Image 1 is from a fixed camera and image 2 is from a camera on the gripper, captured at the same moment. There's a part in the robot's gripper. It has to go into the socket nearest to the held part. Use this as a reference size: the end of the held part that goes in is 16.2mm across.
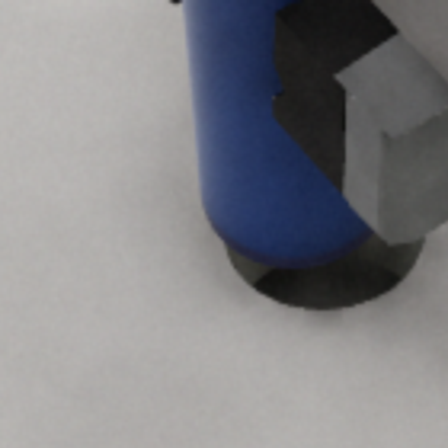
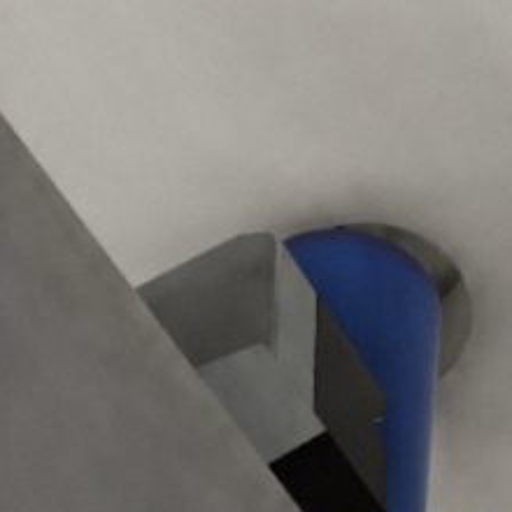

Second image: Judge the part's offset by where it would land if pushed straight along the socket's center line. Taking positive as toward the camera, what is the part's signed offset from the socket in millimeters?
+2 mm
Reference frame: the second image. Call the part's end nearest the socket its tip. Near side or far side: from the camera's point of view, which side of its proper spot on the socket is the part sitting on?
Near side
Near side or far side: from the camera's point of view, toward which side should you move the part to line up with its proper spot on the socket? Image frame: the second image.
Far side
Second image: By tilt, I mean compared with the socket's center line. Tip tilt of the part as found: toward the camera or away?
As found, the tip is tilted 8° toward the camera.
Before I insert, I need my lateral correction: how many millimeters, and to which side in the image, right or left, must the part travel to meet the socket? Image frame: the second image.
2 mm, right
